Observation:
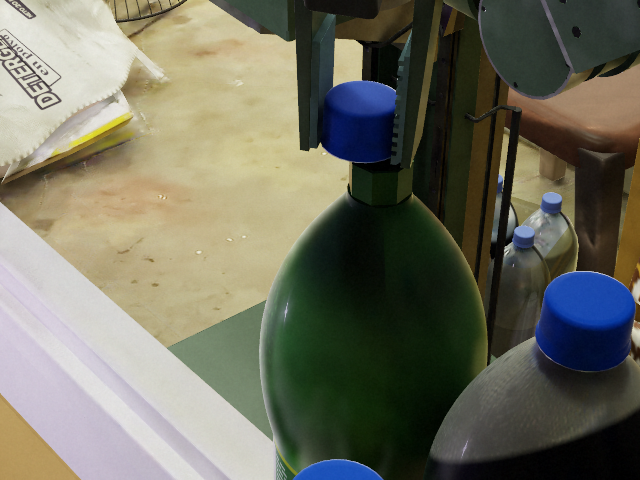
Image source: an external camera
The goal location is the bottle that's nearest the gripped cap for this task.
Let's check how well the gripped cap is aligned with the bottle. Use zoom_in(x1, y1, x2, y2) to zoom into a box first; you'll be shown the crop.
zoom_in(280, 30, 490, 240)
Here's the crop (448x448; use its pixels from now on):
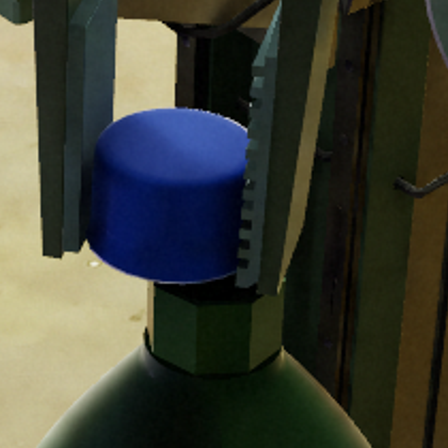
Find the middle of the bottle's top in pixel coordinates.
(216, 267)
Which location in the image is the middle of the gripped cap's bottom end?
(173, 235)
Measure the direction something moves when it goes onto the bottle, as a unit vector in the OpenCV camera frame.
[-0.01, 0.79, 0.61]
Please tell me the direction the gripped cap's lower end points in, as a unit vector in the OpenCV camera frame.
[-0.03, 0.80, 0.60]
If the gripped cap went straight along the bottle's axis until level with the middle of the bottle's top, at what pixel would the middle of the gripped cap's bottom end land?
(172, 262)
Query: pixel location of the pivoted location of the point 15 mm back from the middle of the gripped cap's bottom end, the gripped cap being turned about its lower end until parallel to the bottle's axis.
(175, 163)
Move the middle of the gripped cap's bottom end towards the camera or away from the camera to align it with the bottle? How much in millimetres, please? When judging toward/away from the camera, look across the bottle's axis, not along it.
towards, 1.0 mm
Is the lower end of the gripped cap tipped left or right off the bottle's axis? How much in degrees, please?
left, 1°
